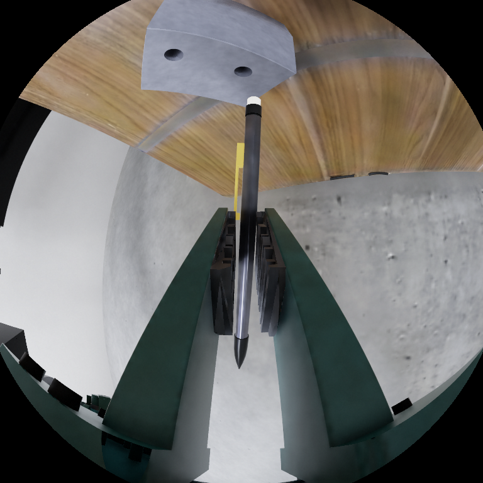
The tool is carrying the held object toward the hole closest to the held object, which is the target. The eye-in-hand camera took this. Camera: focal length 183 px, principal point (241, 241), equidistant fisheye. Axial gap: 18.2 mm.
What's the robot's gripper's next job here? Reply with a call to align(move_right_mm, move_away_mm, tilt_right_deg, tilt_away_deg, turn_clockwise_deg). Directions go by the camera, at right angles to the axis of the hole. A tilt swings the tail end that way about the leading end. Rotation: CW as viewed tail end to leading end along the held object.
align(-6.0, 0.3, 0, -1, 0)

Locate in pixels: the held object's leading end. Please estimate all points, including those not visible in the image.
(254, 98)

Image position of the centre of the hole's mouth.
(243, 71)

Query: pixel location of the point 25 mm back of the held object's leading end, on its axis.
(252, 145)

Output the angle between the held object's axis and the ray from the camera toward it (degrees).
57.9

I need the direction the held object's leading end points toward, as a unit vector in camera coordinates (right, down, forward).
[0.05, -0.97, -0.22]

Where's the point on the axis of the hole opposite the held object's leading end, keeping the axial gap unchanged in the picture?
(241, 98)

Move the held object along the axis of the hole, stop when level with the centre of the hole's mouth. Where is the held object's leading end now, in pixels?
(255, 72)
